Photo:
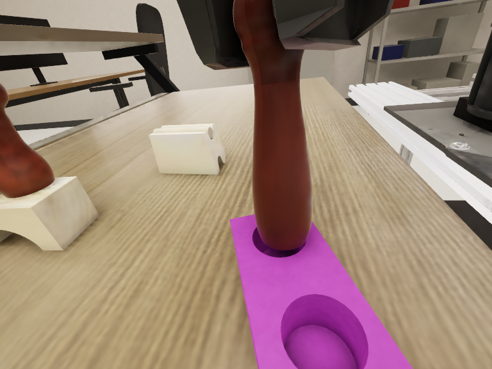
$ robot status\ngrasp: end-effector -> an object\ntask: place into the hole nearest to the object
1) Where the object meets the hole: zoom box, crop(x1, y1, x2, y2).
crop(110, 40, 400, 330)
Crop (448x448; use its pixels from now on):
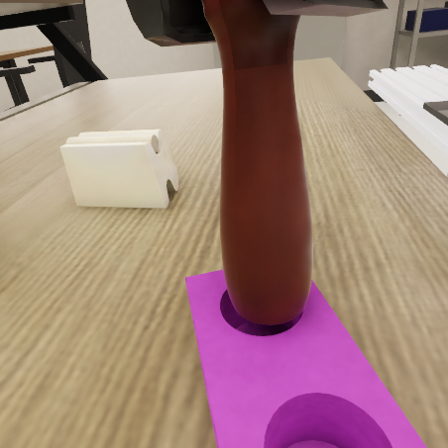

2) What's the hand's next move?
Tilt the object's top 5 deg towards the camera, pivoting on its lower end. Move the object 2 mm left and 1 mm away from the camera. Then push it straight in.

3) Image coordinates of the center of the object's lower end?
[268, 300]

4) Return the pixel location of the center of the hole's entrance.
[261, 302]

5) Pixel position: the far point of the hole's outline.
[260, 275]

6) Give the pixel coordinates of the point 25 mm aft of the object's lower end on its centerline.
[263, 199]

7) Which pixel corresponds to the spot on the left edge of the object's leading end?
[231, 301]

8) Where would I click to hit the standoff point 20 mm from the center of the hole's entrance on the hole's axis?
[257, 231]

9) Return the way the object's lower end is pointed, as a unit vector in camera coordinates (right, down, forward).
[0.11, 0.89, 0.44]

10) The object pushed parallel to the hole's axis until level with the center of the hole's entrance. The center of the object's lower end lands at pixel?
[268, 307]
